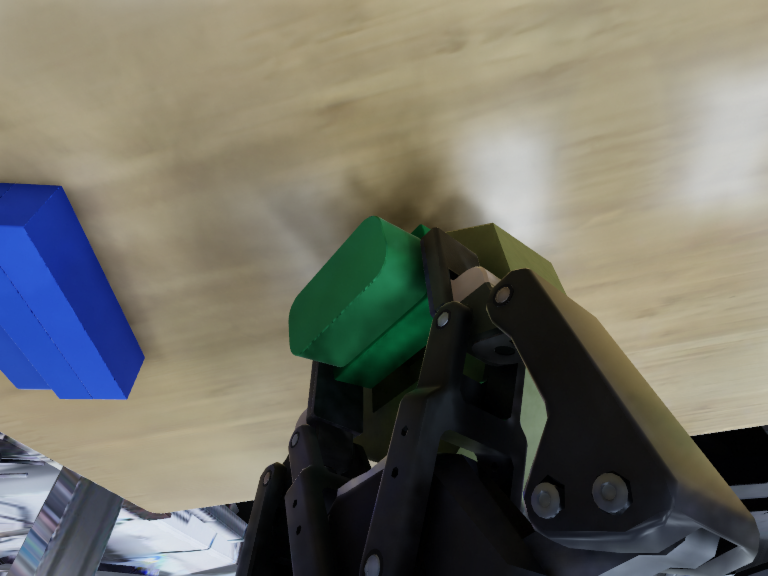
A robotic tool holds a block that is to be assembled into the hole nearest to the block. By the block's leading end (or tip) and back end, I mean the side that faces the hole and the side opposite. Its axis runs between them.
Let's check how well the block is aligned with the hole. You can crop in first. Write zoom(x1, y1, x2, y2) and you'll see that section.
zoom(240, 150, 570, 480)
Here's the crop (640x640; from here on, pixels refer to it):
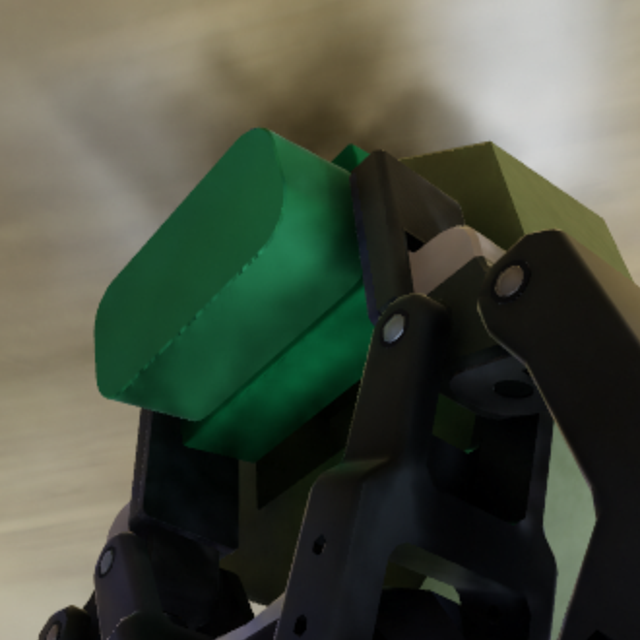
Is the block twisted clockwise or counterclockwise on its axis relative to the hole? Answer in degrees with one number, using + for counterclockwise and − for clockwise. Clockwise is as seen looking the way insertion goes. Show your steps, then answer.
Across its leading end, its midline runs from (242, 404) to (440, 232)
Matched to the hole, that would run from (241, 400) to (442, 236)
So it's rolled about 2° counterclockwise
Answer: 2
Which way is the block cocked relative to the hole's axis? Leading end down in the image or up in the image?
up
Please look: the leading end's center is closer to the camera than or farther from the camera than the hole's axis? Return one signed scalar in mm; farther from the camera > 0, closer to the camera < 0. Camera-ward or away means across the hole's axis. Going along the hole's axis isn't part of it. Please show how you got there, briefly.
Leading end at (332, 326), hole at (347, 372)
Gap along the axis ≈ 5.5 mm
Pushed straight in, it lands at (352, 335)
Its miss has a component of 10.9 px farther from the camera
Scale that way ≈ 2.64 px/mm
Offset = 10.9 / 2.64 = 4.1 mm
Answer: 4.1
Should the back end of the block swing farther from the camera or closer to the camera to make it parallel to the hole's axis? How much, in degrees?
farther, 8°
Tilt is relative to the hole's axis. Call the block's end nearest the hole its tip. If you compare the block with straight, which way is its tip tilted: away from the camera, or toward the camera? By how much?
Away from the camera, 8 degrees
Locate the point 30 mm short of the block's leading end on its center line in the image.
(217, 282)
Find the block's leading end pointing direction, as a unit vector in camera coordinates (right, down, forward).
[0.76, 0.31, 0.56]
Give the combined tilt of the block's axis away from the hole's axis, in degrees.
9°
